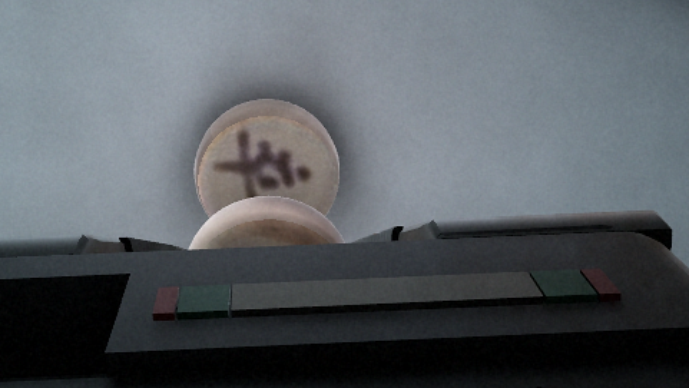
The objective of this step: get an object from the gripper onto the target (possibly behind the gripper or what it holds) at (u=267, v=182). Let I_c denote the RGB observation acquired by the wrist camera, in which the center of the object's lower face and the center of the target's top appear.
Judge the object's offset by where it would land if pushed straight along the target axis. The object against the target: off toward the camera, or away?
away
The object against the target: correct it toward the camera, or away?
toward the camera
